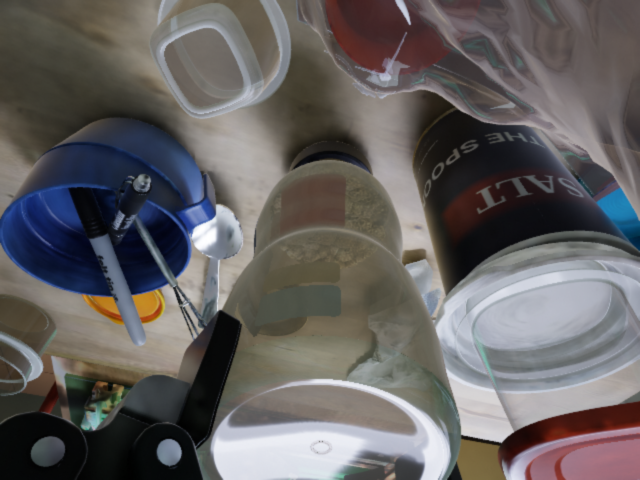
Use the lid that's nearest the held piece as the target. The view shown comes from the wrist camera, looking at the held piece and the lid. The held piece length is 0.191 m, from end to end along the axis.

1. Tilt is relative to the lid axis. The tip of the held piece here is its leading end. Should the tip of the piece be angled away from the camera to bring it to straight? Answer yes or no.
no
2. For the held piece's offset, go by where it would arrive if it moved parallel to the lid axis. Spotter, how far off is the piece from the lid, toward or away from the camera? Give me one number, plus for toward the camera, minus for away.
+3 mm
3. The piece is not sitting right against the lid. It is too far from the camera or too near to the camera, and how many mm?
Too near to the camera, by 3 mm.
